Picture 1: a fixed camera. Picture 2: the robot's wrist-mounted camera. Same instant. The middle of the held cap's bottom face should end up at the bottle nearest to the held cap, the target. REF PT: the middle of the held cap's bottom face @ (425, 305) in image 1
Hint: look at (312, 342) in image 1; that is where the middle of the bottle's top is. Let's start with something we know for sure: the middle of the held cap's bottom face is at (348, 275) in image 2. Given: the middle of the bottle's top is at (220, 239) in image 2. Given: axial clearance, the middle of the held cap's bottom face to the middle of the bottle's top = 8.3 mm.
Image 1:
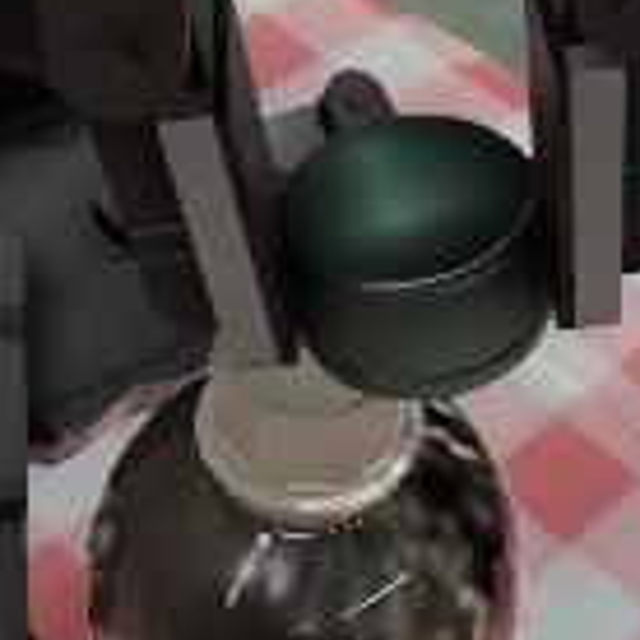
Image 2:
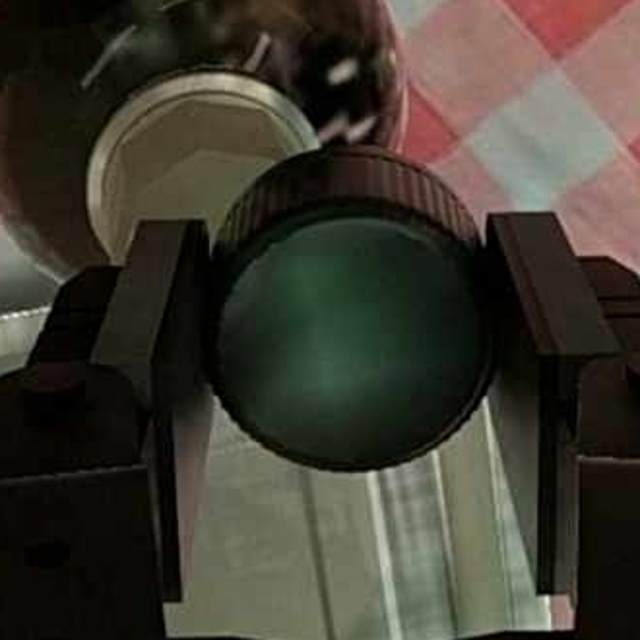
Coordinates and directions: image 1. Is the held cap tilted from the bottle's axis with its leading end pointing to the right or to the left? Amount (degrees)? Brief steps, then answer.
Leading end at (425, 305)
10 mm back along its center line: (416, 243)
If it were straight, that would be at (431, 245)
The difference has a component of 14.9 px to the left
At about 9.0 px/mm, that's 14.9 / 9.0 = 1.7 mm
Its tail end leans asin(1.7 / 10) = 10° that way, so its leading end points to the right
Answer: 10° right

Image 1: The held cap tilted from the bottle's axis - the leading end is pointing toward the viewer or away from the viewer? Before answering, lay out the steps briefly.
If it were straight, the held cap would be seen about 42° from end-on
It's seen about 44° from end-on
Its tail end leans 44 - 42 = 2° away from the viewer, so its leading end points toward the viewer
Answer: Toward
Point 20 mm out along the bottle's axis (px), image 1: (314, 224)
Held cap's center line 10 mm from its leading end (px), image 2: (350, 314)
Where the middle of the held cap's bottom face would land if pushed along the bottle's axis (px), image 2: (335, 244)
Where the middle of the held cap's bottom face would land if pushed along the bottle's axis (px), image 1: (420, 350)
